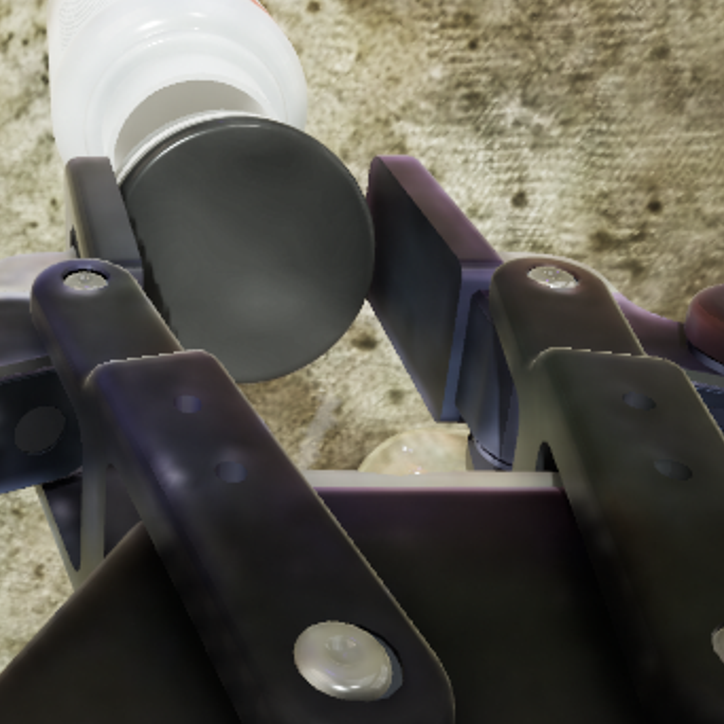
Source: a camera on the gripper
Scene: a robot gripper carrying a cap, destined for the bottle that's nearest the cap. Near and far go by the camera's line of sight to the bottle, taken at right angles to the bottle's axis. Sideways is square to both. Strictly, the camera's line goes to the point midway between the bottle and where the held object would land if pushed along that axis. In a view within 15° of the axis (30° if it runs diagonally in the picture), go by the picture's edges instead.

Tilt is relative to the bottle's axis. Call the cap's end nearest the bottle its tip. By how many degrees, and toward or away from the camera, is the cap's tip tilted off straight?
13 degrees, away from the camera.
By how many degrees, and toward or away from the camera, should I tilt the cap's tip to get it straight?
13 degrees, toward the camera.
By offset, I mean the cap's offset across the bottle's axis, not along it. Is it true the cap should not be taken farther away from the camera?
Yes
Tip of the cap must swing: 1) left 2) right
2
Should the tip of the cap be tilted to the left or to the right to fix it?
The tip should be tilted to the right.
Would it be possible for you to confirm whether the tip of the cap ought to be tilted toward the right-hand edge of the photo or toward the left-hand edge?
It ought to be tilted toward the right-hand edge.
